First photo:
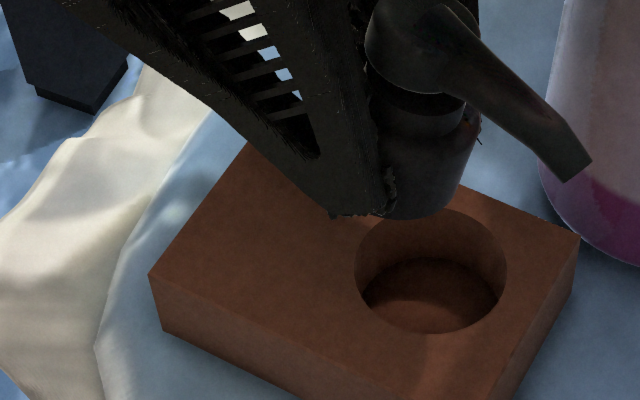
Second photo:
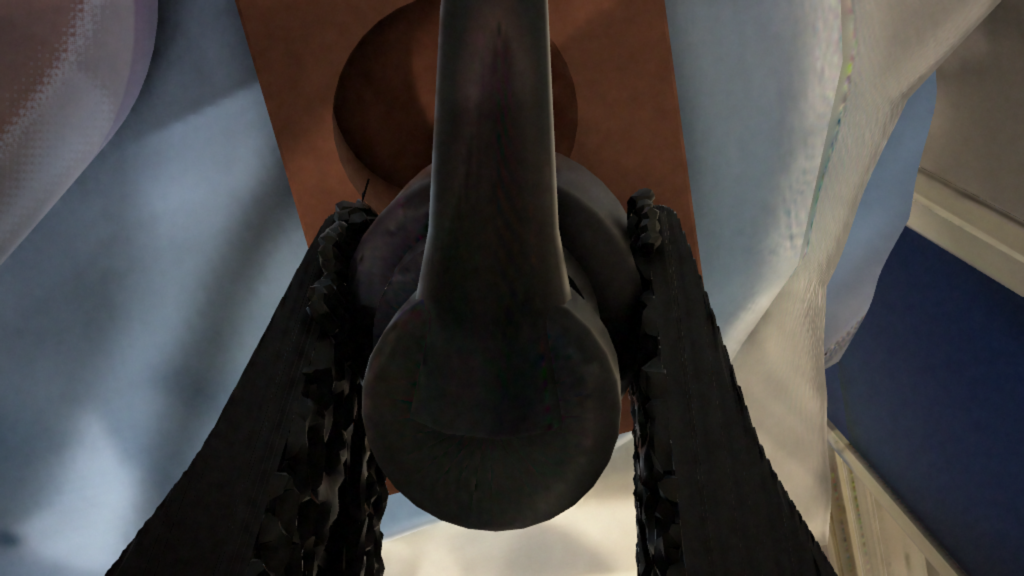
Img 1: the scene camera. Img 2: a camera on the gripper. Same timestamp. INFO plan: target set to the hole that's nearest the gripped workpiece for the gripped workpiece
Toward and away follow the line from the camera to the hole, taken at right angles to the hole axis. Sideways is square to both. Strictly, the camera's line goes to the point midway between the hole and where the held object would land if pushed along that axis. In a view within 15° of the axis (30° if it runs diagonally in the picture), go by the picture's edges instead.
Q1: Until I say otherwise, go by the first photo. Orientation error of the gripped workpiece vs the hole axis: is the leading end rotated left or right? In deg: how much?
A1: left, 15°
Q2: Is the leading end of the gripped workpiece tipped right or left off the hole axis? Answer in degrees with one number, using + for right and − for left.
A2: -15
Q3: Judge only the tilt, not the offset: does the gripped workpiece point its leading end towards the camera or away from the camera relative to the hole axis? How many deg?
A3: towards, 6°
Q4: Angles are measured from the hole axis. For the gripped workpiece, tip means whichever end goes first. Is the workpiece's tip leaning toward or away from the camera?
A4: It's leaning toward the camera.
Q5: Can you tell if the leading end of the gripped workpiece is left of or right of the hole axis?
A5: left
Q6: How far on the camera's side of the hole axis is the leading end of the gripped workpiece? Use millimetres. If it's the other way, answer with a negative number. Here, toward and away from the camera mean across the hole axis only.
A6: -5.5
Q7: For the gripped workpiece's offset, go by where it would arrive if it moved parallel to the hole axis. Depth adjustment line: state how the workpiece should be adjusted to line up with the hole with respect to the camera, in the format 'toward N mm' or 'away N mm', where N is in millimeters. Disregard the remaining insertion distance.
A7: toward 5.5 mm
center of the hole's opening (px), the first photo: [430, 268]
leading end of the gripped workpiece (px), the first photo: [385, 163]
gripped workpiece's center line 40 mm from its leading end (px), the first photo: [438, 19]
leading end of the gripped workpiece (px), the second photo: [507, 279]
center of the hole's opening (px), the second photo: [457, 121]
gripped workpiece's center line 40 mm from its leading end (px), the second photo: [466, 405]
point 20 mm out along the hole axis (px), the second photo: [477, 161]
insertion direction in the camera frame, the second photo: [-0.17, -0.37, 0.91]
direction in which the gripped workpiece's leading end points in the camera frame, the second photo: [0.07, -0.25, 0.97]
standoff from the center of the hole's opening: 31.0 mm
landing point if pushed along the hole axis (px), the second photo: [471, 197]
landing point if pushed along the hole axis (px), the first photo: [387, 247]
